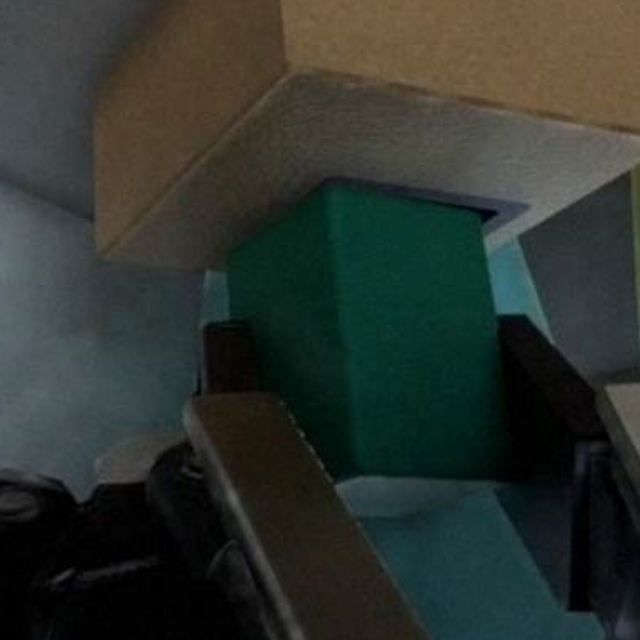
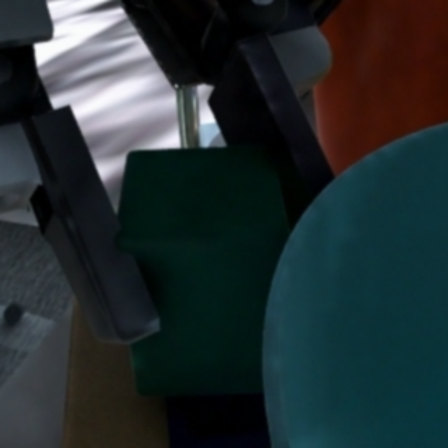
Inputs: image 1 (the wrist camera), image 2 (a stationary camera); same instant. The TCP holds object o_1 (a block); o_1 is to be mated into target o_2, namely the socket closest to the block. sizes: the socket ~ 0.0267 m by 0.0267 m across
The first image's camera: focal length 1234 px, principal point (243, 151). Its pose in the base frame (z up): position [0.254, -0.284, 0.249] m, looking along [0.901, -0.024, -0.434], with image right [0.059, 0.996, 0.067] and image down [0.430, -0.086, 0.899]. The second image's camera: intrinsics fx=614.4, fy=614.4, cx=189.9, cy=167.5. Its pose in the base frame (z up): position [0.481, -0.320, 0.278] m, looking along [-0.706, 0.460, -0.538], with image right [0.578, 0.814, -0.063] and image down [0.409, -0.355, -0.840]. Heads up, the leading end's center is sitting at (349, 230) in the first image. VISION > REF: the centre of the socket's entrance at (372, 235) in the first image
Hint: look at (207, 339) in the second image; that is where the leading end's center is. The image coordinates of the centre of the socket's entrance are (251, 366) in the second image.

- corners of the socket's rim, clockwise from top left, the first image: (249, 258), (339, 187), (503, 211), (401, 275)
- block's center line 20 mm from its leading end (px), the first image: (366, 373)
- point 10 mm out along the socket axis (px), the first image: (380, 301)
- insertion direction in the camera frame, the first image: [-0.07, -0.90, 0.43]
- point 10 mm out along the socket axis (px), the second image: (251, 328)
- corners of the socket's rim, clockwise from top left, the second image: (175, 322), (303, 306), (343, 419), (188, 439)
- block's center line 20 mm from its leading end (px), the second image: (203, 261)
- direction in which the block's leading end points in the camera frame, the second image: [0.05, 0.84, 0.54]
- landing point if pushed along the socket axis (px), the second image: (208, 347)
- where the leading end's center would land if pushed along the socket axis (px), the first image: (347, 214)

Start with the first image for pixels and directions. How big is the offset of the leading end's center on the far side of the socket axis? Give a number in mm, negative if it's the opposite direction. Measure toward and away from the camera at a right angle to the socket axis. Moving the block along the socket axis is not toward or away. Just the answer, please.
-8.8

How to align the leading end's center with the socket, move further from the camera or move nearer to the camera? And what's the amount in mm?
8.8 mm further

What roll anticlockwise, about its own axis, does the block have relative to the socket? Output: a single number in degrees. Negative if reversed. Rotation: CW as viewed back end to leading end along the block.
-5.9

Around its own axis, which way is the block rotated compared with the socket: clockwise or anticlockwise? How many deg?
5.9 deg clockwise

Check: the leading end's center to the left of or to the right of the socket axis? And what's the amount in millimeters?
3.2 mm left

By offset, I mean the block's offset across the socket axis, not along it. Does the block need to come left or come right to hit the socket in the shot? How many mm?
Right, 3.2 mm

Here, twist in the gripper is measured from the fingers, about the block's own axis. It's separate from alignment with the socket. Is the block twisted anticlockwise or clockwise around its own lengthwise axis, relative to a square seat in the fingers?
clockwise

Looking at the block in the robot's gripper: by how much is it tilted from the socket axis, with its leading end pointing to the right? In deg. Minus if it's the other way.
-0.3

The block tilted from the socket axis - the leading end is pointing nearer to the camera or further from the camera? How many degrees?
0.6 deg nearer
